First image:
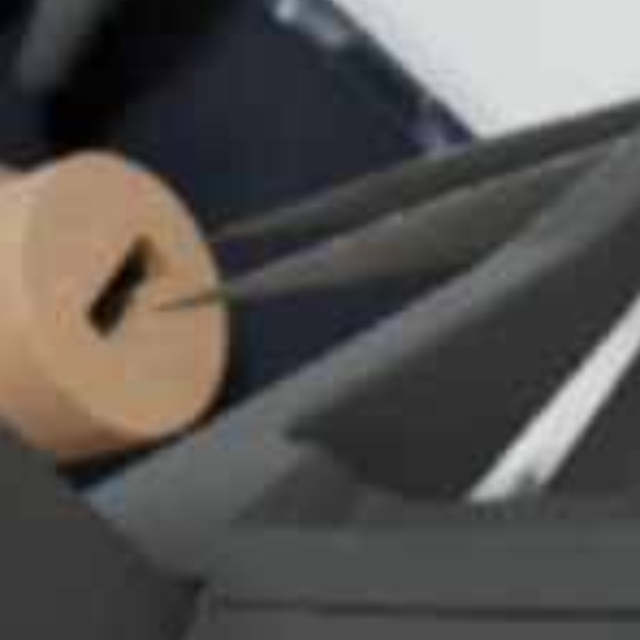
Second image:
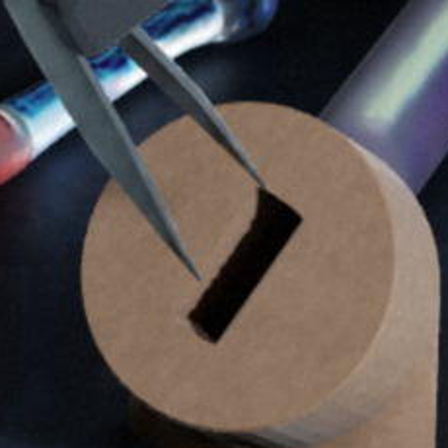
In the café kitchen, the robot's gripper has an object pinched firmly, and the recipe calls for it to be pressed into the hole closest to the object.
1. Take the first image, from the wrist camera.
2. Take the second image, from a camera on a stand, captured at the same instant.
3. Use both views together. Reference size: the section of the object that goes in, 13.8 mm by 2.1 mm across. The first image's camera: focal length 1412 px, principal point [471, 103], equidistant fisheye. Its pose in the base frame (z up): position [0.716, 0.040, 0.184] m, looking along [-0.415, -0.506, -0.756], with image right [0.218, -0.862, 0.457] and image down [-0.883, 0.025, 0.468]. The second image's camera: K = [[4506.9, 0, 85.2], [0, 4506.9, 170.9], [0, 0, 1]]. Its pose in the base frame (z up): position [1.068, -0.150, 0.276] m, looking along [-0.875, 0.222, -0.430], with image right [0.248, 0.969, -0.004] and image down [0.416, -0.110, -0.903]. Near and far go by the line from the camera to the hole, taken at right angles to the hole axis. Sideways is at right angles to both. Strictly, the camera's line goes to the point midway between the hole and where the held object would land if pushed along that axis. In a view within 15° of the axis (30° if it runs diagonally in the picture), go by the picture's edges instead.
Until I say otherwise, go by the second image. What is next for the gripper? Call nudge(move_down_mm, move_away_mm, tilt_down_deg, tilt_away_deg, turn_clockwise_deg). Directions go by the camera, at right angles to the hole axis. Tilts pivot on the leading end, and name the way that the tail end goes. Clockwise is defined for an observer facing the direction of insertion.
nudge(3.1, 2.1, 9, 1, 3)
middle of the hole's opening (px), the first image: [130, 292]
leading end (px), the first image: [177, 275]
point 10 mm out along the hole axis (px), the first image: [184, 273]
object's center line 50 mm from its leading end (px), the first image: [492, 195]
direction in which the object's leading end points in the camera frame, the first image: [-0.80, 0.24, 0.56]
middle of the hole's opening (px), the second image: [236, 265]
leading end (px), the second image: [232, 233]
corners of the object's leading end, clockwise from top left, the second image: [263, 184], [268, 187], [201, 282], [196, 279]
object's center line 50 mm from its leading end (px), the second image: [130, 98]
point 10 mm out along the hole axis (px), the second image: [210, 251]
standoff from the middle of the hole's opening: 12 mm
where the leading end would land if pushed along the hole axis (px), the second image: [263, 249]
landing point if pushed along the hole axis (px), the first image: [112, 298]
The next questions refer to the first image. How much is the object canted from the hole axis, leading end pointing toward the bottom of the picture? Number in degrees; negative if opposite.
-4
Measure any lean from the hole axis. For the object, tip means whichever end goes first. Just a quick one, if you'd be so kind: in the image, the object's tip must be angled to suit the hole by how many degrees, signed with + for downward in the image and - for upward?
+4°
